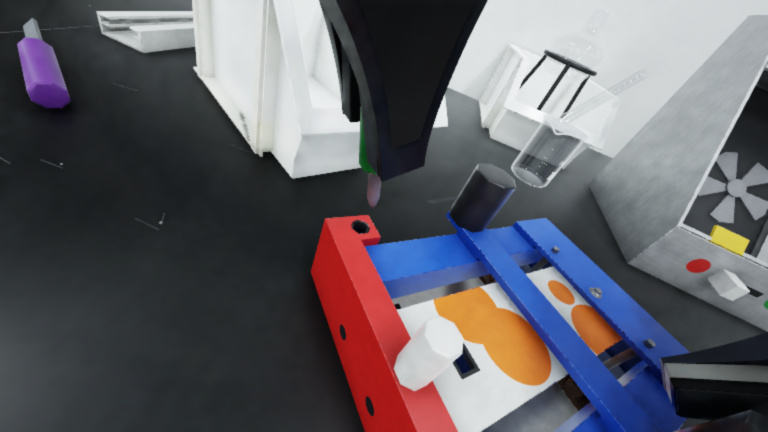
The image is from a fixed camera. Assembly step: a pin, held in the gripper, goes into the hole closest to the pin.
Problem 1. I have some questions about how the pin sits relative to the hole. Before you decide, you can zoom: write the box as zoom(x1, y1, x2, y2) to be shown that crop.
zoom(300, 140, 410, 250)
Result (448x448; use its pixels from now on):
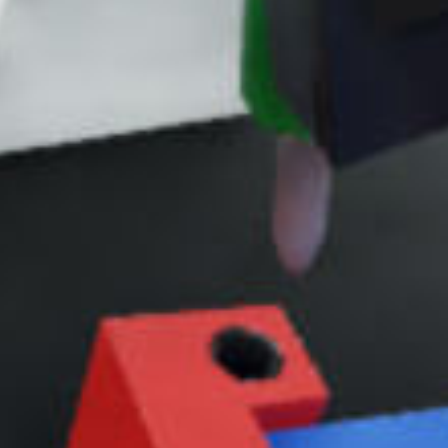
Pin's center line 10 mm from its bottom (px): [300, 203]
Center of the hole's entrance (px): [247, 353]
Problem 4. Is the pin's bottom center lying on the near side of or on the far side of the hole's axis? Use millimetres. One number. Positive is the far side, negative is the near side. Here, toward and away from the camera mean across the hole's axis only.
8.9
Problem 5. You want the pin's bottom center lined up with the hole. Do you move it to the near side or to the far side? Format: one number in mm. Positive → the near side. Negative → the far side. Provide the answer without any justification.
8.9
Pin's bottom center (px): [295, 265]
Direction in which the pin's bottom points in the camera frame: [-0.09, 0.70, 0.71]
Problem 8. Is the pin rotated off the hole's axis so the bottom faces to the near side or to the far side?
Far side
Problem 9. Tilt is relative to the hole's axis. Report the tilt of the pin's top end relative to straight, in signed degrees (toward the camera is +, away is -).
+7°
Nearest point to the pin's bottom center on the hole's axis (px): [266, 303]
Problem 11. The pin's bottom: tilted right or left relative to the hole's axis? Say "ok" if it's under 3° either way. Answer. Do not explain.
Right
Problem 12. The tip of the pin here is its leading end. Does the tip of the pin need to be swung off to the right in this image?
No.
